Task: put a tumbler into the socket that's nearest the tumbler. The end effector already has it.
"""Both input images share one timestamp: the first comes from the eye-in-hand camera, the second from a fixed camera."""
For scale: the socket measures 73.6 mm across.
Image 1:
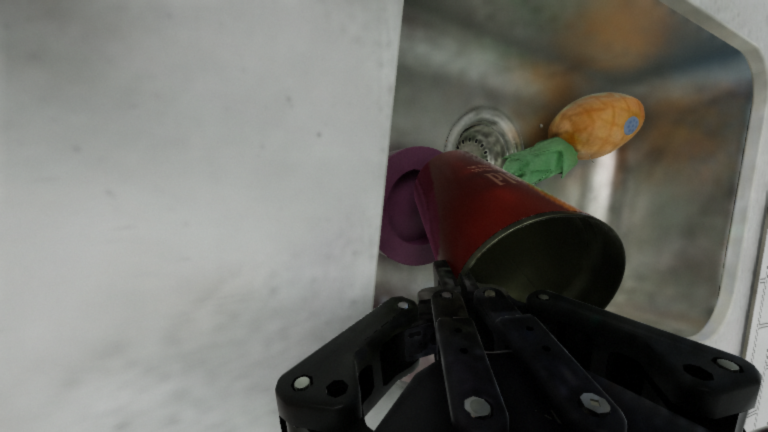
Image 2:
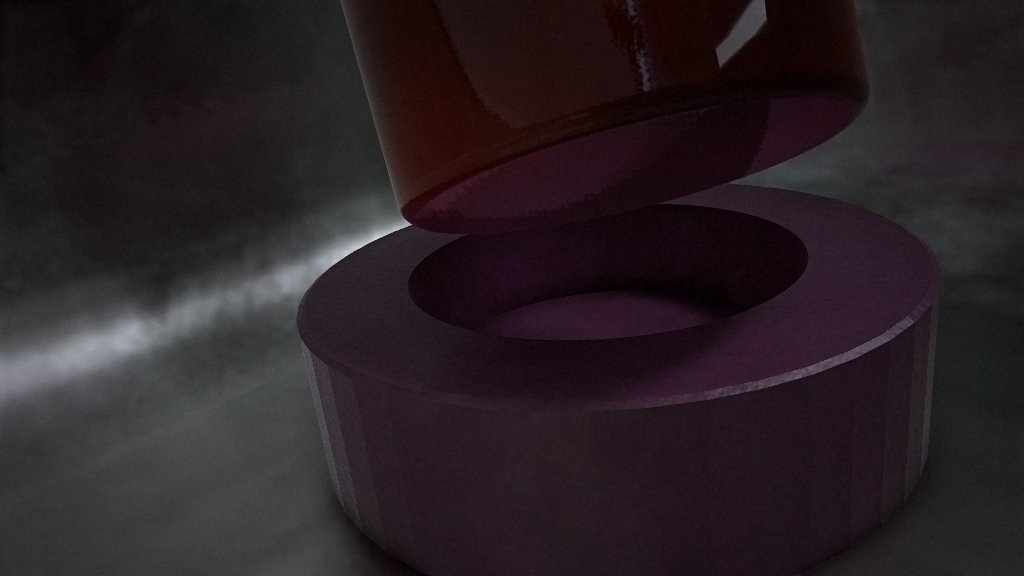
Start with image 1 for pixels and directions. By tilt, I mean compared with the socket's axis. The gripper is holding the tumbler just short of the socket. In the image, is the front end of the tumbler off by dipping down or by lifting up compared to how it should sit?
up

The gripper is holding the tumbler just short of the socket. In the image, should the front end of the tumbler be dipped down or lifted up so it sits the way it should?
down

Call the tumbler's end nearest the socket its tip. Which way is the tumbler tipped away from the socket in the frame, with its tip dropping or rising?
rising

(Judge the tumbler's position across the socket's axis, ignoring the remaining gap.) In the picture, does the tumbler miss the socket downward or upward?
It misses upward in the picture.

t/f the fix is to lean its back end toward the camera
false

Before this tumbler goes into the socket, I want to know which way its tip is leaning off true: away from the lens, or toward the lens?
Away from the lens

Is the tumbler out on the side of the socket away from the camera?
Yes

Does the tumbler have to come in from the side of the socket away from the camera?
Yes
